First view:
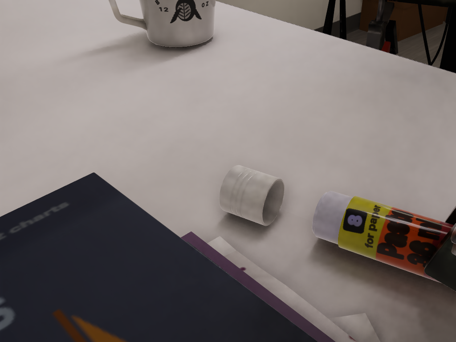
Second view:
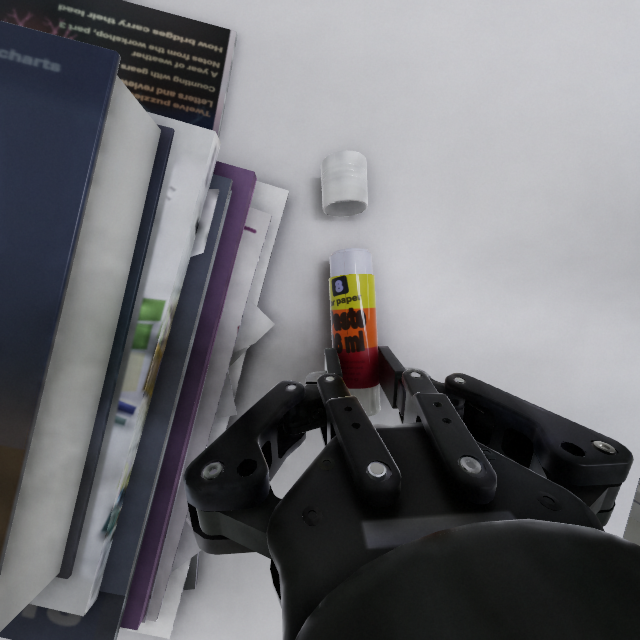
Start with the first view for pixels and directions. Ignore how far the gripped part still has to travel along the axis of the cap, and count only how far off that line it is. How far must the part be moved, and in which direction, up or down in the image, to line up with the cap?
3.1 mm down
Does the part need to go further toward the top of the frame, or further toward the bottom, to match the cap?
Further toward the bottom
